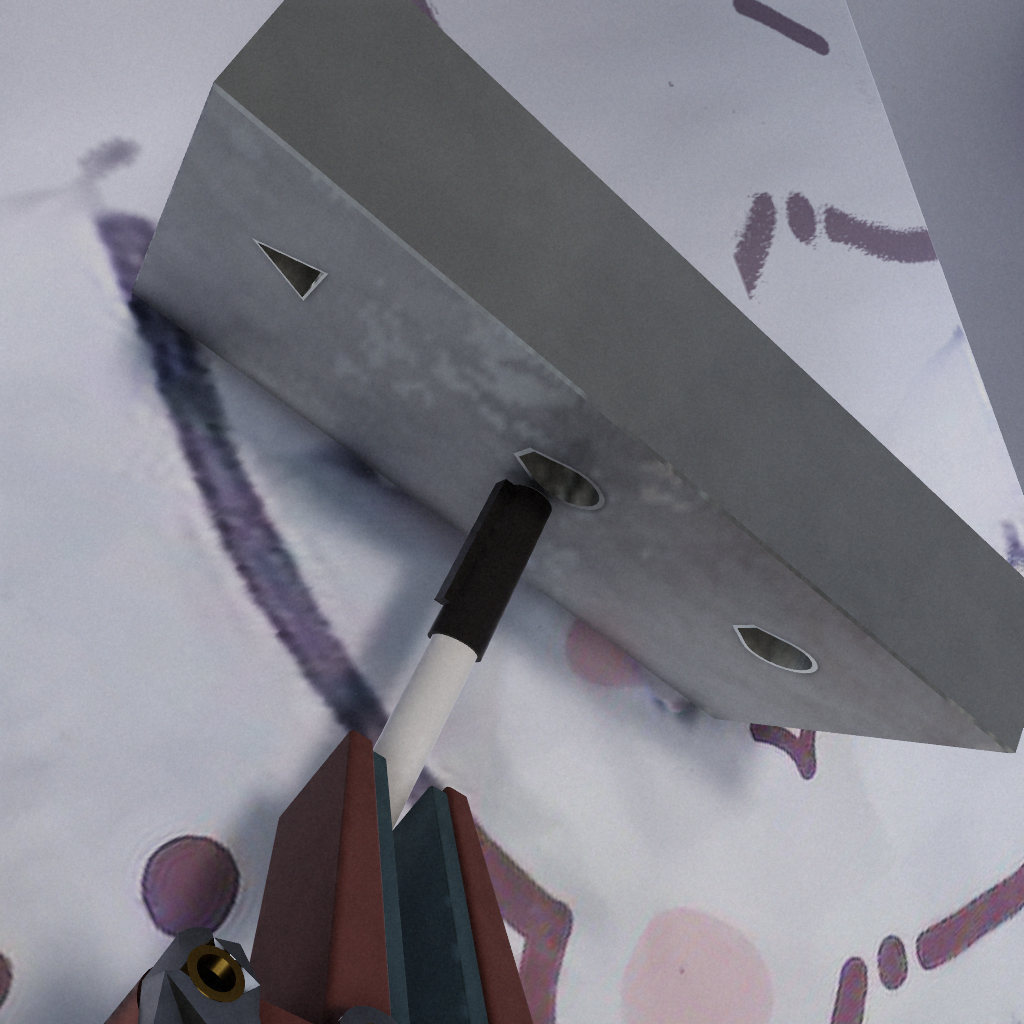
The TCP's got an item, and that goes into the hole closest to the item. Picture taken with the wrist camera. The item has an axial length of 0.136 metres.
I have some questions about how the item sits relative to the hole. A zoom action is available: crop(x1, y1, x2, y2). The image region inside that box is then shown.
crop(390, 430, 650, 690)
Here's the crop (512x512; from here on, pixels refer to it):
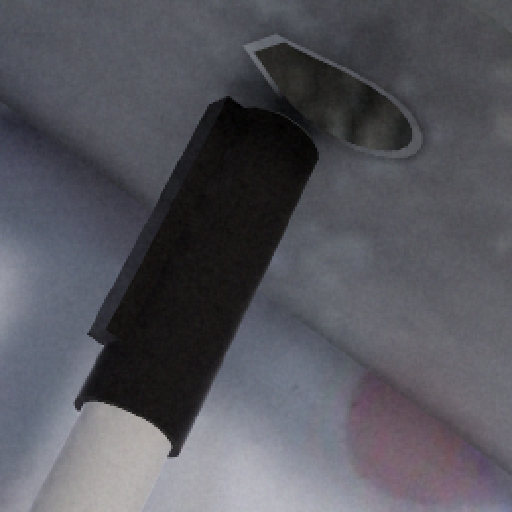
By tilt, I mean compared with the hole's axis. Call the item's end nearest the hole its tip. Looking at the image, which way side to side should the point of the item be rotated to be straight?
Right
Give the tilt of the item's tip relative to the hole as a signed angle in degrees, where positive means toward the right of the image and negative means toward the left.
-3°
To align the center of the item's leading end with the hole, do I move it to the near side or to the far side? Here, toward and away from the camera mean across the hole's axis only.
near side
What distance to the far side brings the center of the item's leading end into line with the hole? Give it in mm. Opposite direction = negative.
-9.5
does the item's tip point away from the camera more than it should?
yes
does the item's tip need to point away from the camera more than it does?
no
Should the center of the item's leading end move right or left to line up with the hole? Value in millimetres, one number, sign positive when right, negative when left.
4.2
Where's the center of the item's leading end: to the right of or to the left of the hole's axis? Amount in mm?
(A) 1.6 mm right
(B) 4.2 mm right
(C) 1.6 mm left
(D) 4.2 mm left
D
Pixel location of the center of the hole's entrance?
(334, 99)
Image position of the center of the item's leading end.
(268, 127)
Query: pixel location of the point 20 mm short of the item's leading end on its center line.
(183, 294)
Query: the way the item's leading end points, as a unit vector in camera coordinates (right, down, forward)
[0.41, -0.81, 0.43]
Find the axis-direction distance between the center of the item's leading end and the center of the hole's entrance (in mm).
2.0
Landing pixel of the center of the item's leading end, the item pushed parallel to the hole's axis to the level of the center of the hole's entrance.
(277, 110)
